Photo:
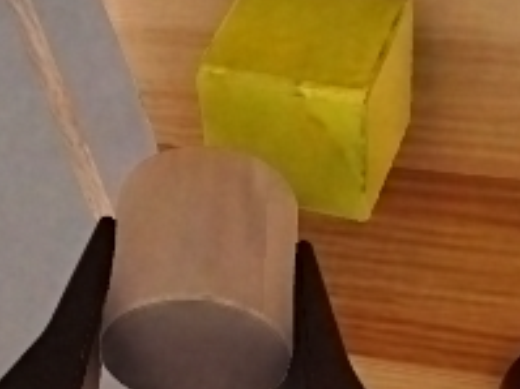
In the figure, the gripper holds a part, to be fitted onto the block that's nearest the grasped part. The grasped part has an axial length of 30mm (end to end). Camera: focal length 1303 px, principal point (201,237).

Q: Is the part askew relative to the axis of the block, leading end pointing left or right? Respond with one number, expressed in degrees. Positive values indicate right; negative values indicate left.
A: -17
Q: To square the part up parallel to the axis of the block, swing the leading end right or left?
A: Right
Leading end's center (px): (207,204)
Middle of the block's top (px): (281,150)
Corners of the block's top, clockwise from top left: (191,71), (363,98), (367,224), (210,195)
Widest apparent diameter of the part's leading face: 180 px
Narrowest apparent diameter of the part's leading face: 119 px
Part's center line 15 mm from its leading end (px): (201,277)
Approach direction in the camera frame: [0.36, -0.69, 0.62]
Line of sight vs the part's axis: 49°
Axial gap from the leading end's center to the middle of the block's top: 16 mm
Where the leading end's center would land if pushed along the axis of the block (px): (242,138)
